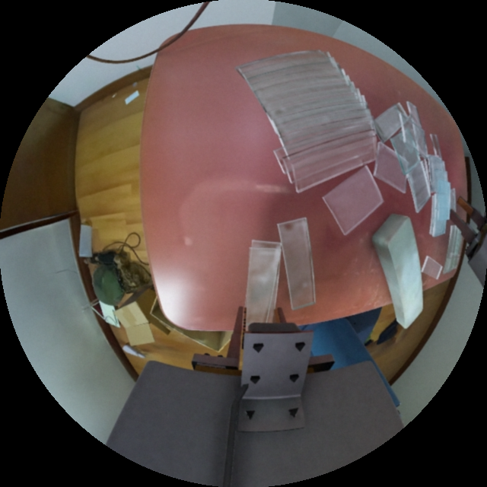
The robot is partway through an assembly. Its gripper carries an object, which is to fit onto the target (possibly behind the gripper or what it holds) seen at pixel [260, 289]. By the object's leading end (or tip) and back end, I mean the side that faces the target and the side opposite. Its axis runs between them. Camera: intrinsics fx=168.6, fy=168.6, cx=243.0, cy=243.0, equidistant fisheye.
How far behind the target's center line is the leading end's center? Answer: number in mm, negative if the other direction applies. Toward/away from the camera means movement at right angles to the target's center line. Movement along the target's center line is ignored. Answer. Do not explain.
4.4
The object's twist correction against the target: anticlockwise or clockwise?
The twist correction is clockwise.
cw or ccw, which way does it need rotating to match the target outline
cw
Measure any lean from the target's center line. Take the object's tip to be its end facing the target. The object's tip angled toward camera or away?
away
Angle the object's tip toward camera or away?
toward
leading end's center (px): [261, 298]
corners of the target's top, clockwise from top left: [252, 240], [282, 243], [266, 326], [242, 325]
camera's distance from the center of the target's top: 15.9 cm
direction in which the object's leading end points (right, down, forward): [0.03, -0.14, 0.99]
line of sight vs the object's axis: 27°
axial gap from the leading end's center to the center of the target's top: 8.2 mm
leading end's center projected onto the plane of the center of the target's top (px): [260, 293]
